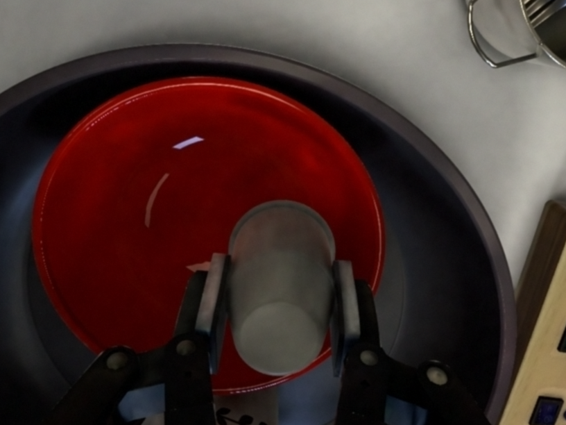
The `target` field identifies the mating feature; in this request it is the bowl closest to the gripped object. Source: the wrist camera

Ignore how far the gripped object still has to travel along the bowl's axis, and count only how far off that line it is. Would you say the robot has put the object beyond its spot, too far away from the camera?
No

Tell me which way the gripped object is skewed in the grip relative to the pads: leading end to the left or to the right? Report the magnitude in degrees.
0°

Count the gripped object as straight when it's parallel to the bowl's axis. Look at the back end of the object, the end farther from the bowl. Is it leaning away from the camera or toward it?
Toward it
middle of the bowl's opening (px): (210, 253)
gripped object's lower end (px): (282, 249)
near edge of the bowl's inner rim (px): (232, 89)
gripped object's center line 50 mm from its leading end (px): (279, 305)
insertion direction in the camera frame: [-0.01, -0.30, 0.95]
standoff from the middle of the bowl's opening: 9.3 mm
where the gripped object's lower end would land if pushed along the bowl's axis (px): (282, 240)
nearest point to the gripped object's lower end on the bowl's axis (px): (207, 263)
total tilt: 5°
